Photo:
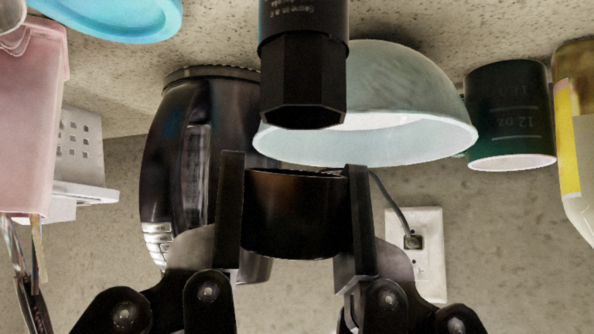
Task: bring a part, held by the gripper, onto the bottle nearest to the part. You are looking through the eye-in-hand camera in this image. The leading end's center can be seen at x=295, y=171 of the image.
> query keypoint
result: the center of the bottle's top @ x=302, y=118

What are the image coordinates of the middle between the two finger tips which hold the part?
x=290, y=170
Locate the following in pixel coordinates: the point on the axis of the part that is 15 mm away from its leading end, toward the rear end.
x=291, y=217
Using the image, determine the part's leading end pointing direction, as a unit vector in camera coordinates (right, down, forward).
[0.10, -0.99, -0.05]
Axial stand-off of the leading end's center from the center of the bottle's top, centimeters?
1.6 cm
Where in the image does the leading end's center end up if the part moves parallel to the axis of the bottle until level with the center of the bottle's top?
x=296, y=123
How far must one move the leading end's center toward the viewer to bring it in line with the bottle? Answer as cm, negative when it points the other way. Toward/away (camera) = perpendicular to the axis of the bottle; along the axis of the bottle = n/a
0.6
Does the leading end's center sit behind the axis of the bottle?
yes
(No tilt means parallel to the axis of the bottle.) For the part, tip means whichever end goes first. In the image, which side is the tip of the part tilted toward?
Right
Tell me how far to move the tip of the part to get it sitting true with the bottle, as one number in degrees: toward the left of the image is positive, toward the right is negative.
5°
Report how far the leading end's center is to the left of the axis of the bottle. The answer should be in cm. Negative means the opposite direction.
0.2
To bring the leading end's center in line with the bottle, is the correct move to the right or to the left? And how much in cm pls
0.2 cm right
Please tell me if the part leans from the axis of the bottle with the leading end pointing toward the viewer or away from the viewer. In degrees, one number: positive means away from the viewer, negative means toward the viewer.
-14
